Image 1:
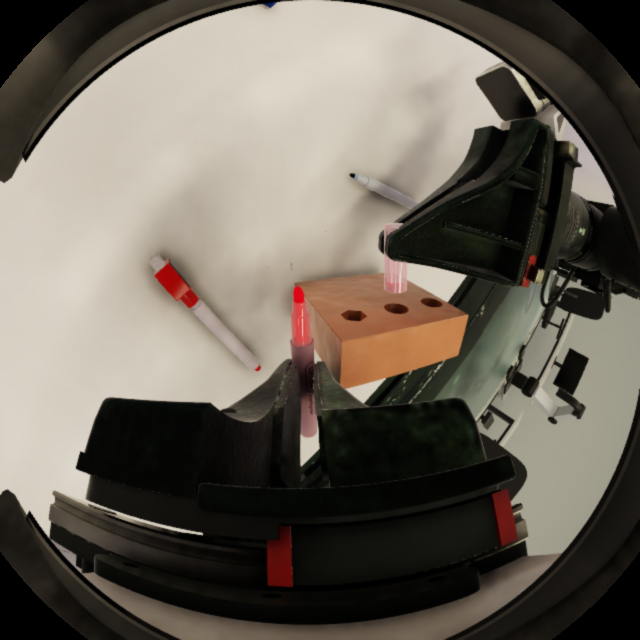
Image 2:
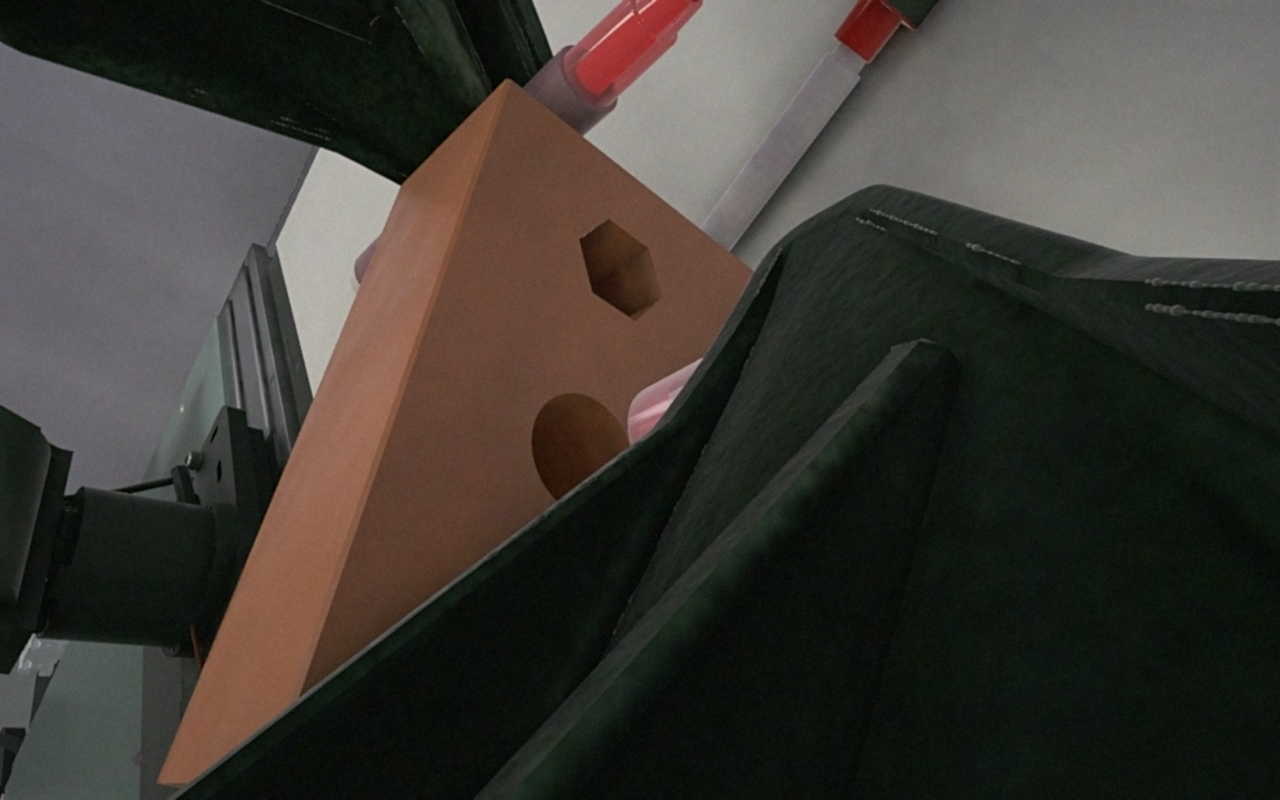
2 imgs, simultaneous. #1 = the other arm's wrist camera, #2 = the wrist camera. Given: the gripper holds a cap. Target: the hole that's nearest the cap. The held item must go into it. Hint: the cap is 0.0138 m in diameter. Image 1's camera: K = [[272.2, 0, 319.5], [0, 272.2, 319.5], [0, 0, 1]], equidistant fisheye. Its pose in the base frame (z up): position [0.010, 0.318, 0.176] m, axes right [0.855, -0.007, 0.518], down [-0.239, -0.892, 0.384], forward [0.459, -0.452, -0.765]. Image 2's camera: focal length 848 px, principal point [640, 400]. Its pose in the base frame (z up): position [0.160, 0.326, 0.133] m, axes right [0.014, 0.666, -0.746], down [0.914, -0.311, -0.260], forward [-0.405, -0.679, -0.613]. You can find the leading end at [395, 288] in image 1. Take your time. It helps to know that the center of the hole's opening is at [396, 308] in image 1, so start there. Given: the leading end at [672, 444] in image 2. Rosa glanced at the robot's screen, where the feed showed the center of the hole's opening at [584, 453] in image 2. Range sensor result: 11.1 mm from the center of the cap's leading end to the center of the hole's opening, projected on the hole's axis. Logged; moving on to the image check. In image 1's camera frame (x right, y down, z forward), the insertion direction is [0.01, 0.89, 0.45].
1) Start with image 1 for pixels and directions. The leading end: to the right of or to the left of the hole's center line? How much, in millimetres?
1.9 mm left
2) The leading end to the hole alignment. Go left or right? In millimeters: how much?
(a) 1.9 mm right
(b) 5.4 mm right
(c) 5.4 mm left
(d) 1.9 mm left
a
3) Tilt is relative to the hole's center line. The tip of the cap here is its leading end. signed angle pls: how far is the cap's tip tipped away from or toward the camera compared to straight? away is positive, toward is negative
+2°
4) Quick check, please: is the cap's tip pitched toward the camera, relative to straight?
No
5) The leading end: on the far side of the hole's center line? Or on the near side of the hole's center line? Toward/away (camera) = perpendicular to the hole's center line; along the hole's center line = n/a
Far side
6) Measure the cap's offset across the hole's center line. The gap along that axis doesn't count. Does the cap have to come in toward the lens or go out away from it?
in
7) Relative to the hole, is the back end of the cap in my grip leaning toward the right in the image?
No
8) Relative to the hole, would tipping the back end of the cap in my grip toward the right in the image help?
Yes
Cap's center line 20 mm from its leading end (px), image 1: [395, 256]
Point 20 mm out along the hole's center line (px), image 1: [399, 276]
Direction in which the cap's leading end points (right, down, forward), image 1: [0.09, 0.88, 0.46]
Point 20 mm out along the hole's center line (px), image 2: [706, 401]
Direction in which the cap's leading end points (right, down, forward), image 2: [-0.69, 0.38, 0.62]
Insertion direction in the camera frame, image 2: [-0.67, 0.31, 0.68]
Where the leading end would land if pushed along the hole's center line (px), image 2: [608, 470]
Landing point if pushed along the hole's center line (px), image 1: [393, 305]
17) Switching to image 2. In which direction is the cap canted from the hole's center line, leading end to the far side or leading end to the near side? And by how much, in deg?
4° to the near side
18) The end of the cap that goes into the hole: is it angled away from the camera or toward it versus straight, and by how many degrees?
Toward the camera, 4°
